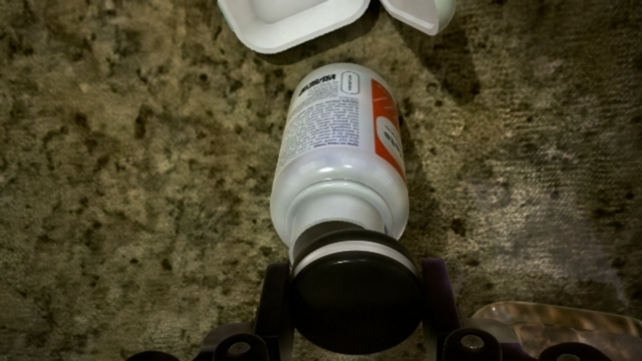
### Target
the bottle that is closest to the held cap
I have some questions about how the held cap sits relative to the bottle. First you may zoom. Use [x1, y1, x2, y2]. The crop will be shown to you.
[250, 101, 510, 361]
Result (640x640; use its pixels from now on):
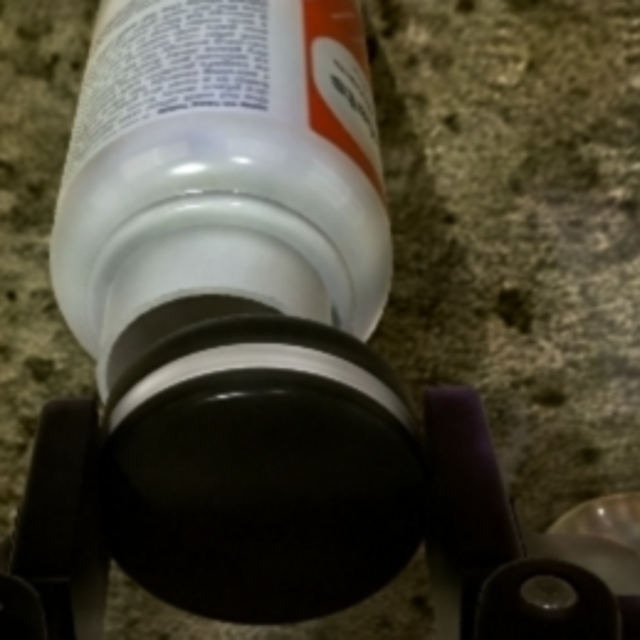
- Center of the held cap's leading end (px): (259, 435)
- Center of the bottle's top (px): (214, 381)
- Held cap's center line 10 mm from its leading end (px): (260, 493)
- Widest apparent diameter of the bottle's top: 237 px
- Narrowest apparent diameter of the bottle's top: 177 px
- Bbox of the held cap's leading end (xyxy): [101, 310, 418, 544]
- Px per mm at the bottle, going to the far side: 5.7
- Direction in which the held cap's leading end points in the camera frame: [0.04, -0.56, 0.83]
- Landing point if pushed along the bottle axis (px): (259, 380)
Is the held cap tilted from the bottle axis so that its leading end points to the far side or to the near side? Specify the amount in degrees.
0°
